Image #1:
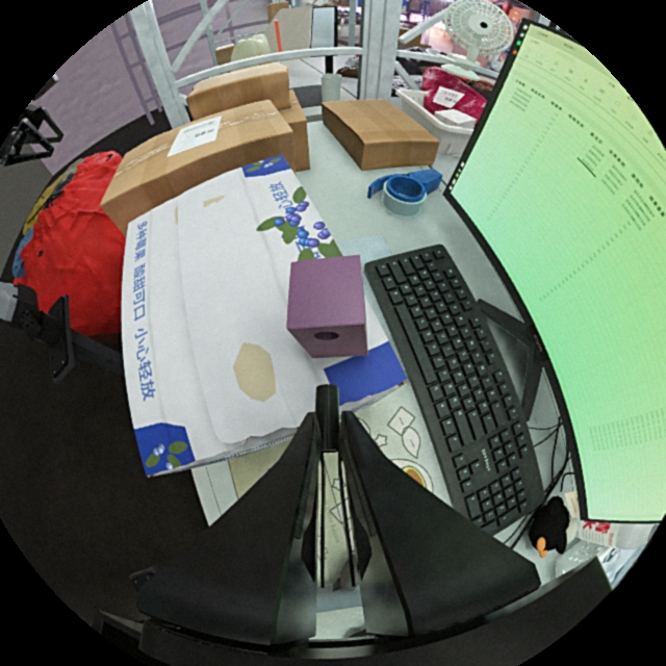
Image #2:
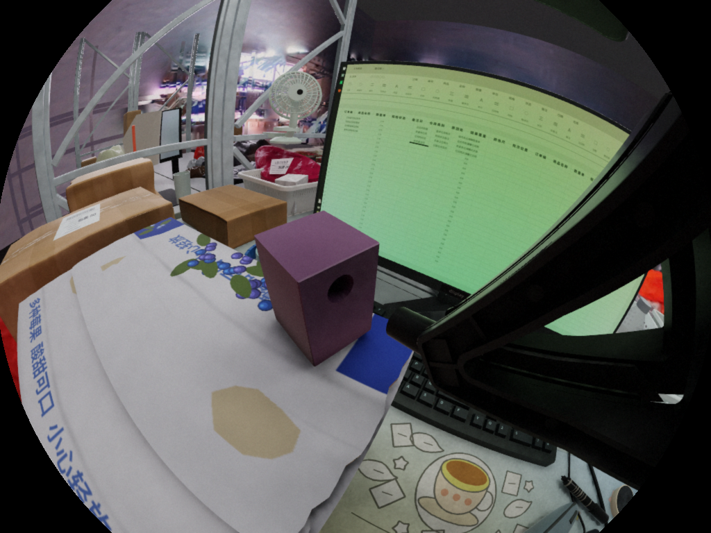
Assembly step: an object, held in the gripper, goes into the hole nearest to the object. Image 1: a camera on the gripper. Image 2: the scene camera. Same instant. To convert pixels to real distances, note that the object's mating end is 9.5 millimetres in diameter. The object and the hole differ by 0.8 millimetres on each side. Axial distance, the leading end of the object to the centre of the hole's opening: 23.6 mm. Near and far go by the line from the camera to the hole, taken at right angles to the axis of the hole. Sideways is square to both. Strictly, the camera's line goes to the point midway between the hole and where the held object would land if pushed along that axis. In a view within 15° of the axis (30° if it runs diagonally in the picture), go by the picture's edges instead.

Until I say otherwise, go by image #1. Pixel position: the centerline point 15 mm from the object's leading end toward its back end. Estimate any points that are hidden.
x=327, y=424
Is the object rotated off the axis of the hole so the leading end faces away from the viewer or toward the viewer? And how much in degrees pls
11.9 degrees away
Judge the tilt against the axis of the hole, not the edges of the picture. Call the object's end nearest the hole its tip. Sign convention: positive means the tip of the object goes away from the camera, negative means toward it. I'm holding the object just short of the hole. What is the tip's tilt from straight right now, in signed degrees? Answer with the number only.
11.9
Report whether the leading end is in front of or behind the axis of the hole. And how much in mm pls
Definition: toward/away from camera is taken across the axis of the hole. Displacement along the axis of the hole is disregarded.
4.2 mm in front
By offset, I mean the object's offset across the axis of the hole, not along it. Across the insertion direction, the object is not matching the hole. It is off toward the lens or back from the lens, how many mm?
Toward the lens, 4.2 mm.
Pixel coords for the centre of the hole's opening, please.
x=326, y=336
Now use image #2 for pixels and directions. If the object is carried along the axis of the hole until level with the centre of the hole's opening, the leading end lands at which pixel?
x=342, y=278
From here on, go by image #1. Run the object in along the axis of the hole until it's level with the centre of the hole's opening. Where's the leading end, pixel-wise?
x=326, y=332
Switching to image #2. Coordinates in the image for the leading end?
x=396, y=321
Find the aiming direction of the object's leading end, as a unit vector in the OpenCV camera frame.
[-0.67, -0.29, 0.68]
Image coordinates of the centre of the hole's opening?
x=340, y=289
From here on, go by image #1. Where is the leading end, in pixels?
x=327, y=388
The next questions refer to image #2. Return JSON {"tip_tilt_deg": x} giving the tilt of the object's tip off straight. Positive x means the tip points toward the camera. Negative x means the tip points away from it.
{"tip_tilt_deg": -8.7}
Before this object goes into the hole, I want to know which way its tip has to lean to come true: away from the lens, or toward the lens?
Toward the lens
